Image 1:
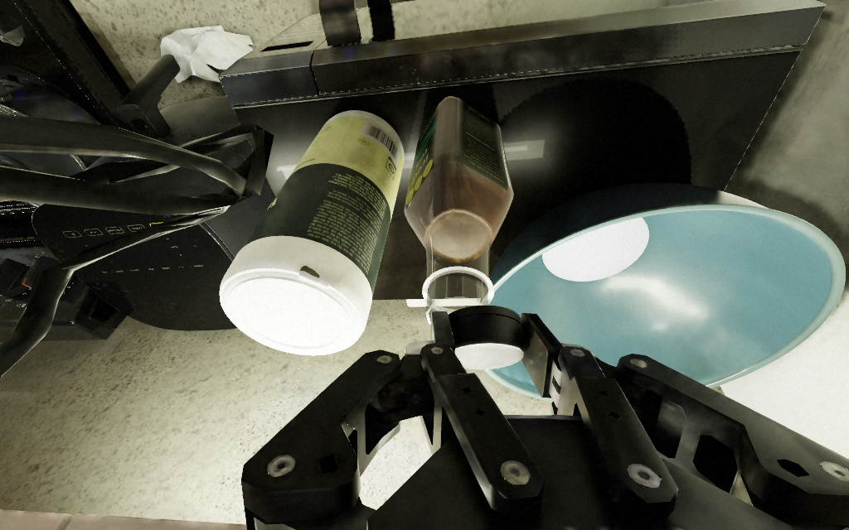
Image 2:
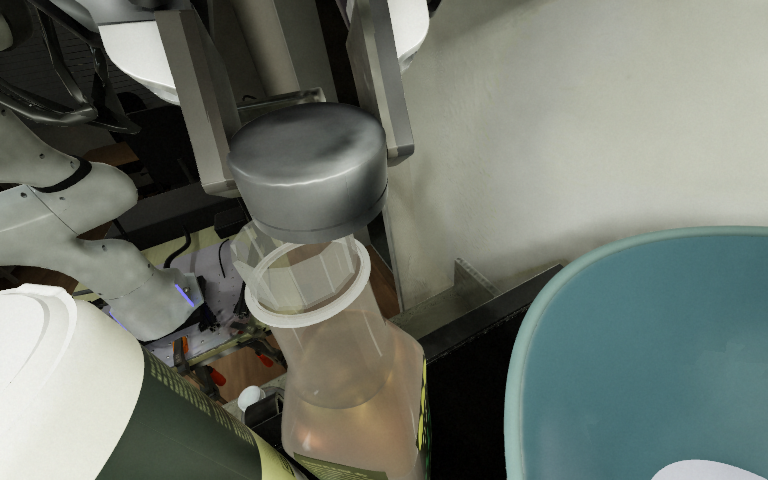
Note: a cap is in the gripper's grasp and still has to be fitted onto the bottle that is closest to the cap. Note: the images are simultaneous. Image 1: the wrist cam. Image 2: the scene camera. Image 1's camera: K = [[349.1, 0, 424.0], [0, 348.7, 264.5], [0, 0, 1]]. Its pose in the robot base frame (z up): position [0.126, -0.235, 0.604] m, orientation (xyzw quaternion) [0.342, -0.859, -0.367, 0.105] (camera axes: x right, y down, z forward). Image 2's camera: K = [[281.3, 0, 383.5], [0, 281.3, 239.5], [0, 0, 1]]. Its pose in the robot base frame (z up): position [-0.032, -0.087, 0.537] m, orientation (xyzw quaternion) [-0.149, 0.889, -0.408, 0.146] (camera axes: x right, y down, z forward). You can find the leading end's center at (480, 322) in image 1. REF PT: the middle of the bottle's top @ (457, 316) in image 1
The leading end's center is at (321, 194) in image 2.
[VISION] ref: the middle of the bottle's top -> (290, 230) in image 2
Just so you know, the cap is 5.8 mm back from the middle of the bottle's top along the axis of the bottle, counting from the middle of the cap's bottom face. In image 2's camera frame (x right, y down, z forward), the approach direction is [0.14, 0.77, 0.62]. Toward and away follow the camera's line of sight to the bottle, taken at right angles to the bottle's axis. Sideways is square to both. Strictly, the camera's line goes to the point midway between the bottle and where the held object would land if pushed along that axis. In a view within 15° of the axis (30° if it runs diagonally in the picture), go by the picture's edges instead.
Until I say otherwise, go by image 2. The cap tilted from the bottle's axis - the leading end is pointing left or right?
Left

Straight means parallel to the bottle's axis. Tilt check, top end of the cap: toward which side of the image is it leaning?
Right

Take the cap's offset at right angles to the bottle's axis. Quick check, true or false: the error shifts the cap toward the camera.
False

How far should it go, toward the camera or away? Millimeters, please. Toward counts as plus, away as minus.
+3 mm

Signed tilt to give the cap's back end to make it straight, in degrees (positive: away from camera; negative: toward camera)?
+11°

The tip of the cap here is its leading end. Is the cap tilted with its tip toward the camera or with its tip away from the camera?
It's tilted 11° with its tip away from the camera.
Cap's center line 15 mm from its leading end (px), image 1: (483, 351)
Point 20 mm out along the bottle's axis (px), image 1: (457, 350)
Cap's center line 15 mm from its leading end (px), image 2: (310, 145)
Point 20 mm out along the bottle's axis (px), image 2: (260, 162)
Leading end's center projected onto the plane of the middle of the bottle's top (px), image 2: (326, 211)
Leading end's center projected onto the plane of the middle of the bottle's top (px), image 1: (480, 313)
